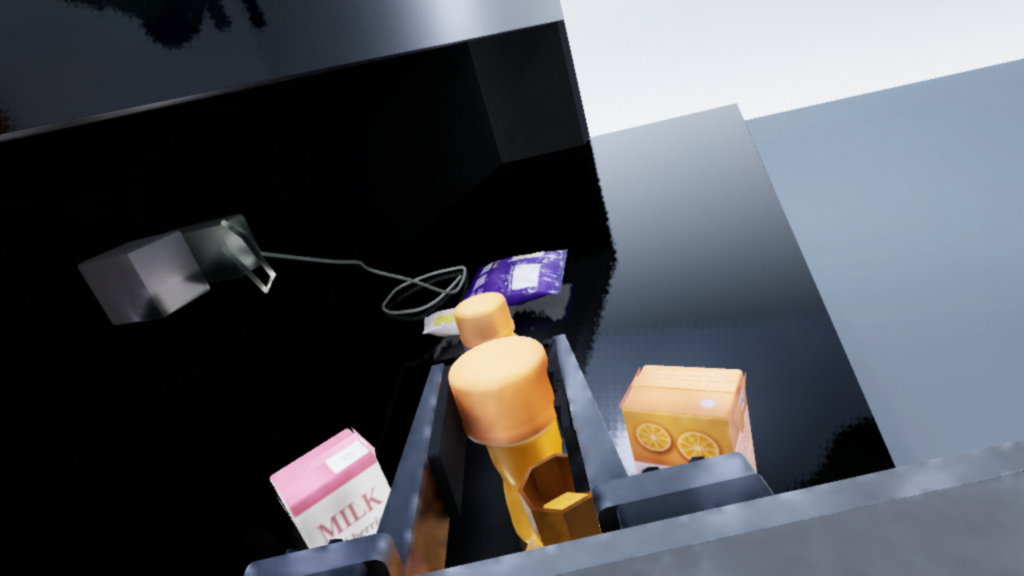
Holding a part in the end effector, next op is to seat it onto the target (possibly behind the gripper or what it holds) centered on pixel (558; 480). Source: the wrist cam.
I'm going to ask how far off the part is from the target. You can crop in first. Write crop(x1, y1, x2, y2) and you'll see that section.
crop(430, 320, 670, 560)
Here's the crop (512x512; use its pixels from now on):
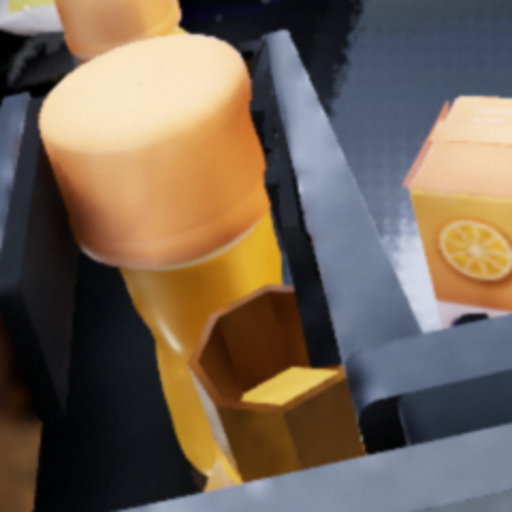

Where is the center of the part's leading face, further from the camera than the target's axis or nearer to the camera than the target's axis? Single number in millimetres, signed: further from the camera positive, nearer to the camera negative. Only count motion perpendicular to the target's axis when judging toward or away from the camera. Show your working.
Leading end at [175, 197], target at [273, 342]
Gap along the axis ≈ 21.3 mm
Pushed straight on, it lands at [213, 310]
Its miss has a component of 49.5 px further from the camera
Scale that way ≈ 4.64 px/mm
Offset = 49.5 / 4.64 = 10.7 mm
Answer: 10.7

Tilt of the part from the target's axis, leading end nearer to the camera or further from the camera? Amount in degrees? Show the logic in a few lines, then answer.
If it were straight, the part would be seen about 56° from end-on
It's seen about 57° from end-on
Its upper end leans 57 - 56 = 1° further from the camera, so its leading end points nearer to the camera
Answer: 1 deg nearer

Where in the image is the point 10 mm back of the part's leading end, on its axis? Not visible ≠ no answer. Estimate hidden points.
[156, 139]

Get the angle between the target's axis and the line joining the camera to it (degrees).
49

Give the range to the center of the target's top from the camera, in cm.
18.0 cm

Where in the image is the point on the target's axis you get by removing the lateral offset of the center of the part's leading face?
[235, 224]

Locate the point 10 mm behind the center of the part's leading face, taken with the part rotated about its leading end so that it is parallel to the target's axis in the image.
[156, 140]
